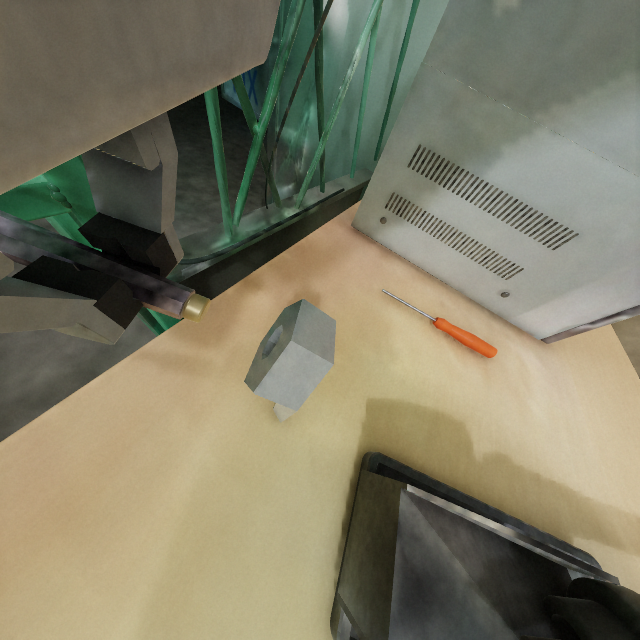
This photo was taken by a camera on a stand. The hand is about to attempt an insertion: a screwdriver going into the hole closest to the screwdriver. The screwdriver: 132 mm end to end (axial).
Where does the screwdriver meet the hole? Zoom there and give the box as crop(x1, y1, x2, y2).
crop(50, 200, 350, 500)
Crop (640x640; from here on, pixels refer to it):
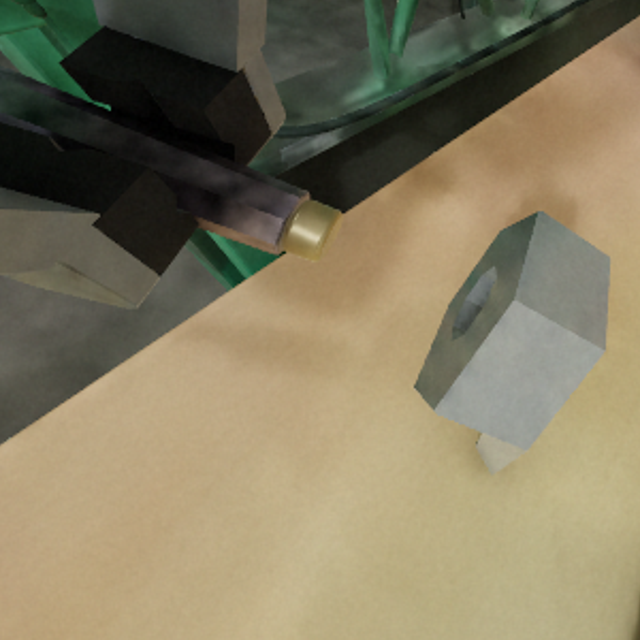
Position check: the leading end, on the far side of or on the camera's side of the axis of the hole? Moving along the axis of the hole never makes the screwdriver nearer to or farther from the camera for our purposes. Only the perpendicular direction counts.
Far side
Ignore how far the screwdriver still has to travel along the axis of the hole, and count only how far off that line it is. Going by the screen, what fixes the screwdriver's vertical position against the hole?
Bring it higher
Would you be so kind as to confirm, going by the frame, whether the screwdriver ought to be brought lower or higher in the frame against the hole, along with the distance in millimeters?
Higher, 1.7 mm
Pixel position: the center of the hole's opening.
[473, 302]
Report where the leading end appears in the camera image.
[332, 238]
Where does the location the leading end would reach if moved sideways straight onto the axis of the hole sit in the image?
[333, 227]
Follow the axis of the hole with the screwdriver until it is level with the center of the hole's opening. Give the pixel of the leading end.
[462, 306]
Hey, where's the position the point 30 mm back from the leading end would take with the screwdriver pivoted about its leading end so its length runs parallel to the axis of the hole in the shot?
[132, 133]
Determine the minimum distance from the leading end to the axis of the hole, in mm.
6.7 mm
